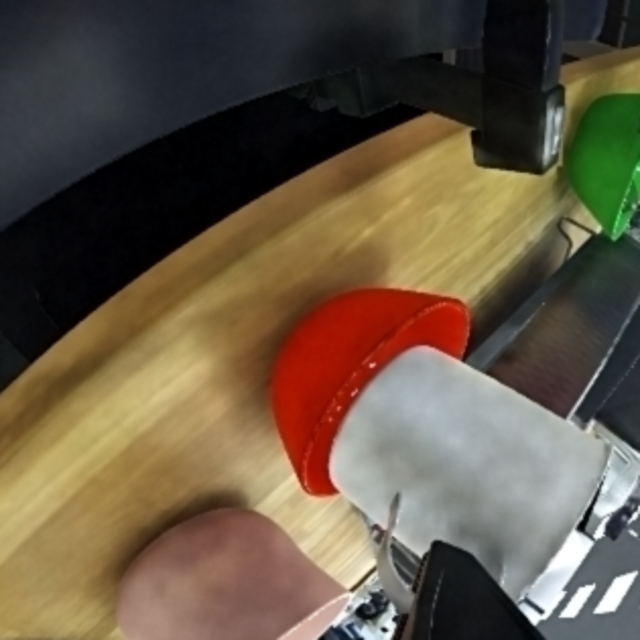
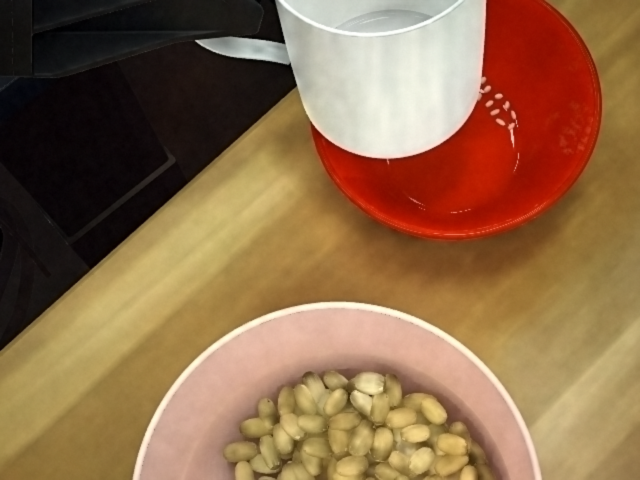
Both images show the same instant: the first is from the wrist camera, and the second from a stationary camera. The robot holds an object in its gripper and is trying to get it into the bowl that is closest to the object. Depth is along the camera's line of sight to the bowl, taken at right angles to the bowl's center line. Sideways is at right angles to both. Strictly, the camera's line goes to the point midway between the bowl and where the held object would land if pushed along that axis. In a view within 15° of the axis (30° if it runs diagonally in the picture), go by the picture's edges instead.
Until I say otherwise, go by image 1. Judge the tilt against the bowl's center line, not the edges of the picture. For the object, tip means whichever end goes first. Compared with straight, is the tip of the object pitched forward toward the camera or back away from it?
The tip is pitched back away from the camera.
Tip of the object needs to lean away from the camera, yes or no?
No
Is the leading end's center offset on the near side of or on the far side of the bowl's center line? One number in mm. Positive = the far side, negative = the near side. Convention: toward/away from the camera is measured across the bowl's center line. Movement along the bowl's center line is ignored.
-22
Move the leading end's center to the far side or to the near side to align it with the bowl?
Far side
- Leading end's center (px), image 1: [383, 417]
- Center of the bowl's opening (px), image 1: [393, 406]
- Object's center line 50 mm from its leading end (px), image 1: [488, 487]
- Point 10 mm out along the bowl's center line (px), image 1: [410, 419]
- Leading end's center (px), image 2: [390, 85]
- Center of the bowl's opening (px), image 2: [452, 101]
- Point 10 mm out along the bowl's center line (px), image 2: [452, 88]
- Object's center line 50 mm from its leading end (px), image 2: [381, 1]
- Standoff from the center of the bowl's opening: 8 mm
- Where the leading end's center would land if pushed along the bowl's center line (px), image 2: [391, 94]
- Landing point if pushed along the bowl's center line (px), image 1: [370, 406]
